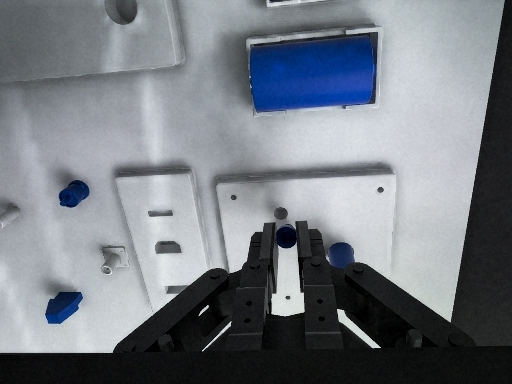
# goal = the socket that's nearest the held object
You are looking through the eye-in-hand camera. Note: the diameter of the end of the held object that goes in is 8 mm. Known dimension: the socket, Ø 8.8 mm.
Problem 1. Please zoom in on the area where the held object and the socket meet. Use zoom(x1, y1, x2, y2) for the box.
zoom(240, 190, 340, 290)
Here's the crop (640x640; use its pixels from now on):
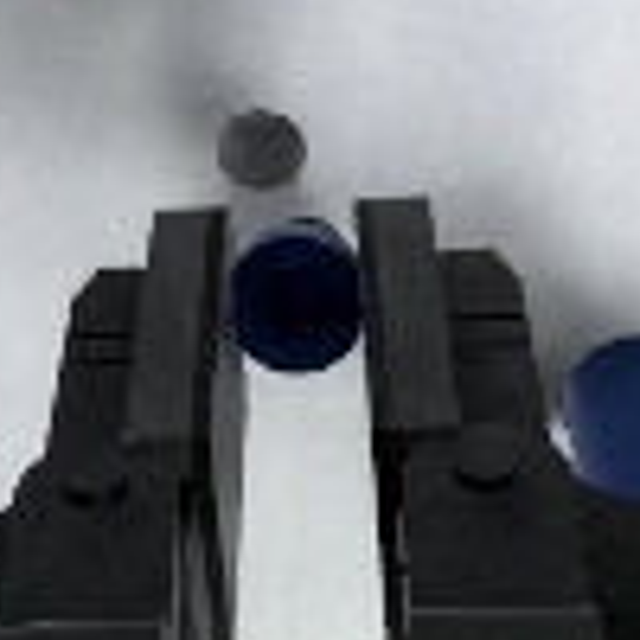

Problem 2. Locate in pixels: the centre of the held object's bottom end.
(307, 256)

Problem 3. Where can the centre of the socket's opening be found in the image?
(260, 151)

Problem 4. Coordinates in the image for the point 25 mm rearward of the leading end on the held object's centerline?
(297, 299)

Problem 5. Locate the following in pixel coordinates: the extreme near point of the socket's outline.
(261, 111)

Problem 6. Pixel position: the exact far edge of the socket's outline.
(258, 189)

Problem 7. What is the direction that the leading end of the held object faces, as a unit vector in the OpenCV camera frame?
[0.12, -0.05, 0.99]

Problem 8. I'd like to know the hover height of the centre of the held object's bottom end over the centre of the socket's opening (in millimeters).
5.8 mm

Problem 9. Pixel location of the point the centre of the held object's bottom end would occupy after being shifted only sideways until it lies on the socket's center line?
(258, 180)

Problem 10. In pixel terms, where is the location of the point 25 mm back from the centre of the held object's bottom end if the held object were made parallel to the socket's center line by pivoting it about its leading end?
(303, 404)

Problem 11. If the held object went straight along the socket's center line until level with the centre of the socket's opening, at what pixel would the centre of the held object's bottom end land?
(307, 226)

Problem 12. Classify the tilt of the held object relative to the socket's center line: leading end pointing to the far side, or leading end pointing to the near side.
far side

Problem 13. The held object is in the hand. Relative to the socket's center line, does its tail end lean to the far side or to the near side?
near side

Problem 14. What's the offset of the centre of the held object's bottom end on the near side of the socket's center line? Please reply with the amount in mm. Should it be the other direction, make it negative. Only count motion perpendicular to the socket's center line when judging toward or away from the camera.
-8.5

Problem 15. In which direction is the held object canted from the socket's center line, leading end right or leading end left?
right
